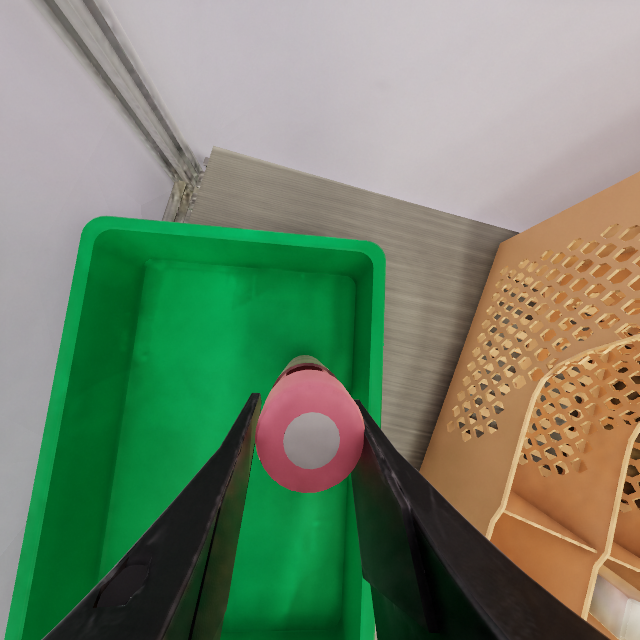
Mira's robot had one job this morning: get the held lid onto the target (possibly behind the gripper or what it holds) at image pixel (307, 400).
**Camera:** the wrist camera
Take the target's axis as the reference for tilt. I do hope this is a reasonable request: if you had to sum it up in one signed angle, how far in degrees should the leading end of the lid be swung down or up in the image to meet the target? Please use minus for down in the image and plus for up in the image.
-6°
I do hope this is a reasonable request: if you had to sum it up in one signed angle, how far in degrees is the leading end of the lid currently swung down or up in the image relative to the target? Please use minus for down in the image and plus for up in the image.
+6°
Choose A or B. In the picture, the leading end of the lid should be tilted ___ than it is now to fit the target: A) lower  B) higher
A
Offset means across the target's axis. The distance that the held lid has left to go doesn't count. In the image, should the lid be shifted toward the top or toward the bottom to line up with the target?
Toward the top
